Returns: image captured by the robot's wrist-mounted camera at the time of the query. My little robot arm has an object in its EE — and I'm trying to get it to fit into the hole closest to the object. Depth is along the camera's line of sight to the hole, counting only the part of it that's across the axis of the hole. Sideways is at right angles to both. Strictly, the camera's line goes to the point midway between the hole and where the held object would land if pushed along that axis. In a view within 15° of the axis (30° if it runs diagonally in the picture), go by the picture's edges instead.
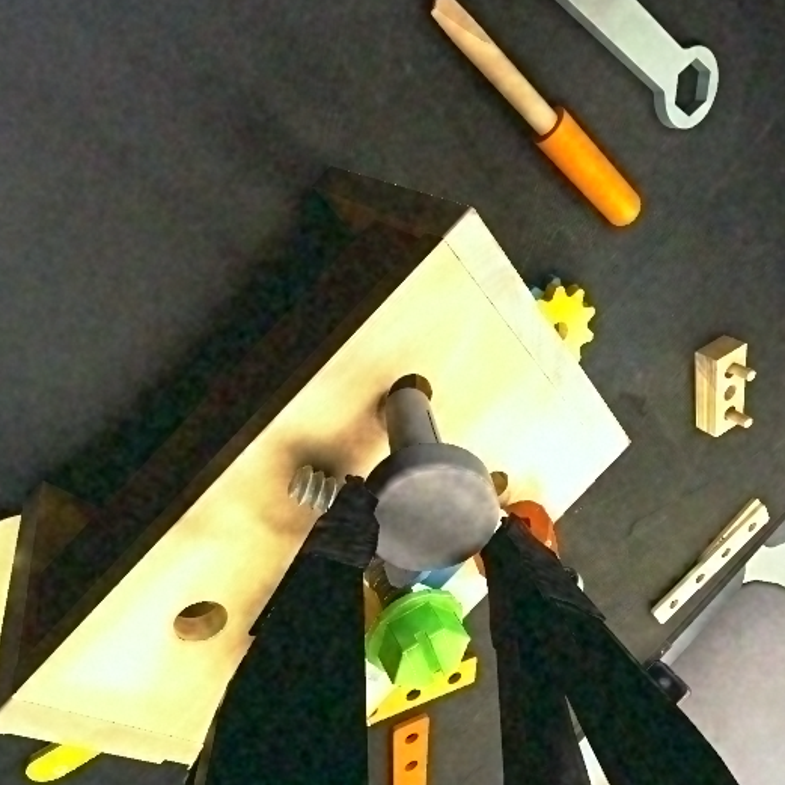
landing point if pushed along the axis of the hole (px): [399, 400]
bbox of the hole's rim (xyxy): [387, 374, 431, 419]
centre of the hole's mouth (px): [409, 396]
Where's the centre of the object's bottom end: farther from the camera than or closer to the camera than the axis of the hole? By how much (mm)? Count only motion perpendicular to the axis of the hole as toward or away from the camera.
closer, 2.0 mm
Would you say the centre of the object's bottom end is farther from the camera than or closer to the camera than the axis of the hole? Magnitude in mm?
closer, 2.0 mm
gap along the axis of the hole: 6.1 mm
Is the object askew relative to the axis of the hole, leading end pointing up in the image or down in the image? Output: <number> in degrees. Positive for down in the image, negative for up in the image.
-16
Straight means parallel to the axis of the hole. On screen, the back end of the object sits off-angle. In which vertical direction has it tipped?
Down
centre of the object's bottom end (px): [407, 407]
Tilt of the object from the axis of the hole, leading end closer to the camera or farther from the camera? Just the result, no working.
farther
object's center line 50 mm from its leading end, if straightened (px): [491, 488]
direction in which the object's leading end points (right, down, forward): [-0.18, -0.56, 0.81]
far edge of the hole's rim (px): [424, 410]
